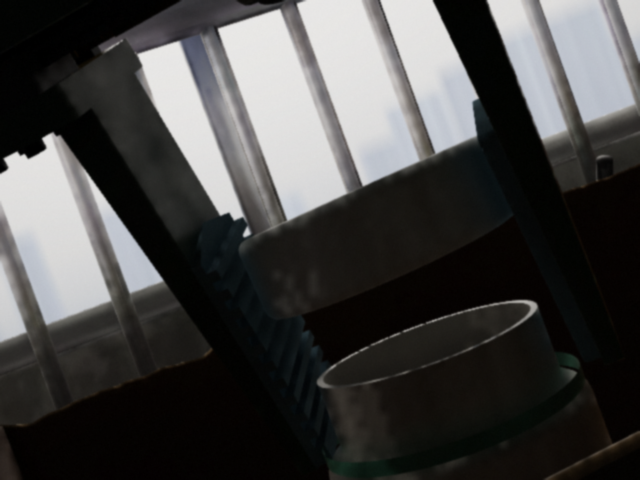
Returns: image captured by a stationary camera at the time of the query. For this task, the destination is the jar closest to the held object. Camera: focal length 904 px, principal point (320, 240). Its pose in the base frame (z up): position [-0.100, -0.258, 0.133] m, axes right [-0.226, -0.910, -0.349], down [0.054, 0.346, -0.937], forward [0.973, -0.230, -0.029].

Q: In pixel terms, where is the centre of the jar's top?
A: (425, 342)
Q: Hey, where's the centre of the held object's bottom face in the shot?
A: (393, 265)
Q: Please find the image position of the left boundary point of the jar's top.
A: (316, 381)
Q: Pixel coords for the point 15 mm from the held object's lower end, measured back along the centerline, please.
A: (360, 191)
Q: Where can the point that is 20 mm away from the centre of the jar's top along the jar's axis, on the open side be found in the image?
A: (387, 241)
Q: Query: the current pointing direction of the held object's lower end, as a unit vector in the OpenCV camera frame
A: [0.41, 0.91, 0.03]
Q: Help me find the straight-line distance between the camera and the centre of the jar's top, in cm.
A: 17.0 cm
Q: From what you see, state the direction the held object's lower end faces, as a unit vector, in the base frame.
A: [-0.01, -0.07, -1.00]
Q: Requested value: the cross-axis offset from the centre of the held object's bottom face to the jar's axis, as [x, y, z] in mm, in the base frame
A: [-1.9, 0.0, 0.0]
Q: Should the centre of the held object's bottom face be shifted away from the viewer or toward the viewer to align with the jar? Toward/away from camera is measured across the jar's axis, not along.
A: toward
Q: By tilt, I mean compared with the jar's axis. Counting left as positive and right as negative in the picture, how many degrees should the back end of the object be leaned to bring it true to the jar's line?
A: -3.8°
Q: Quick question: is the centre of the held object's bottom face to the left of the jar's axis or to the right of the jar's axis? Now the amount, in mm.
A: left, 1 mm
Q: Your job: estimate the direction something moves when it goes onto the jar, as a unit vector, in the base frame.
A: [0.00, 0.00, -1.00]
